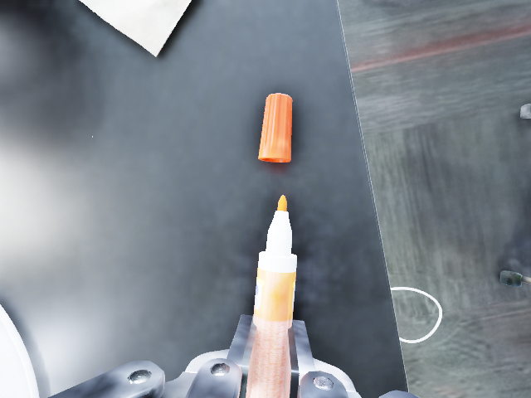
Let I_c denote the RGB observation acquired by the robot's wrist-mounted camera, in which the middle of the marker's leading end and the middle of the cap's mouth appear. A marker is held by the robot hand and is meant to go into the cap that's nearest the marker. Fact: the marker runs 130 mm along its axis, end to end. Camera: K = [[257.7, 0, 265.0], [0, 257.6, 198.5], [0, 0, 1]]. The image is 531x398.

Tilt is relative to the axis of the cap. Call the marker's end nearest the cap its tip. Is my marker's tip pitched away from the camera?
Yes.
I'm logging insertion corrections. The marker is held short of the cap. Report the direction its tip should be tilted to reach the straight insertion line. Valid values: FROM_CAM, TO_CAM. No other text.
TO_CAM
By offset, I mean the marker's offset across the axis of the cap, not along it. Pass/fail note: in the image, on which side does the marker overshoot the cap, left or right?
Right
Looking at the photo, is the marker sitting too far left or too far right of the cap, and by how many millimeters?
Too far right, 5.0 mm
